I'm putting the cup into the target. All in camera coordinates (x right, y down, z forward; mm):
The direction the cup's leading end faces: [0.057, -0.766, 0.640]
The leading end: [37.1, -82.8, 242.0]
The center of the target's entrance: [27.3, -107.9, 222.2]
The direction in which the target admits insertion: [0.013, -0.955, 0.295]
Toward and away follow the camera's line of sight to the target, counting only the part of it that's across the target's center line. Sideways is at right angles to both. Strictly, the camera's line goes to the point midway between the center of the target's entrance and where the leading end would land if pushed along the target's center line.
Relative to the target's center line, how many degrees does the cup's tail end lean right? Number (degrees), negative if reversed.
1

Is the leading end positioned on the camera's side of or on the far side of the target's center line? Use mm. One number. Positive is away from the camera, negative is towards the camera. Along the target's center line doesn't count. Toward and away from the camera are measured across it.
27.5

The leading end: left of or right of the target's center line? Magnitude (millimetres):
5.9 mm right

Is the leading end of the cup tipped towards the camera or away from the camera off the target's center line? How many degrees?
23 degrees away
